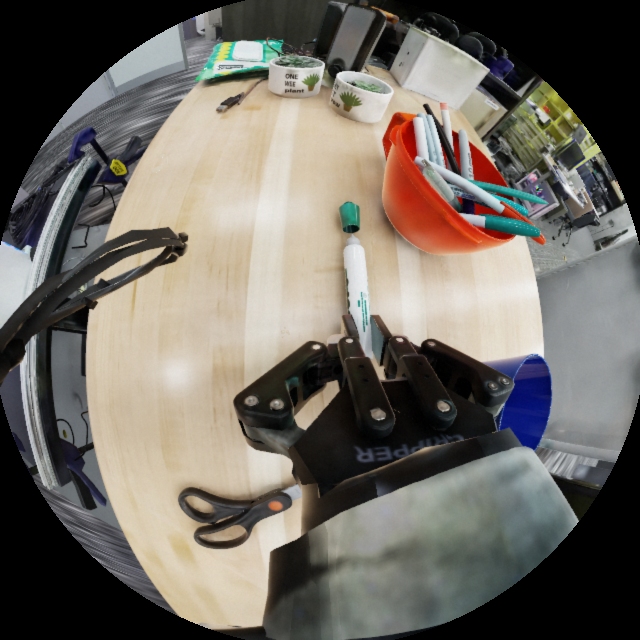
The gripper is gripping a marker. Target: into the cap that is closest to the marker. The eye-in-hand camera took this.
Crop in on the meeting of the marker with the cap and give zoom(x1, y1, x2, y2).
zoom(290, 200, 390, 300)
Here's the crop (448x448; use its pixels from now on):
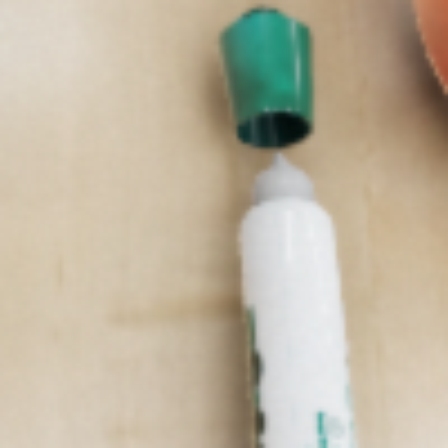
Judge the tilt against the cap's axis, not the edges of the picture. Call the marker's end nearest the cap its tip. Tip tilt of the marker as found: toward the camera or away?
As found, the tip is tilted 5° away from the camera.
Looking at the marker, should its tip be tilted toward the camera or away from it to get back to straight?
toward
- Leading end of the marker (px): x=278, y=154
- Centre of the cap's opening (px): x=274, y=130
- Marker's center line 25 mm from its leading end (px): x=289, y=266
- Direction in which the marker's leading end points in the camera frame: [-0.02, -0.98, 0.22]
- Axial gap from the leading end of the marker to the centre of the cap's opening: 4.2 mm
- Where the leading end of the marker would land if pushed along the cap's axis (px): x=276, y=135
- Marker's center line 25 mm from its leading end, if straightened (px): x=289, y=271
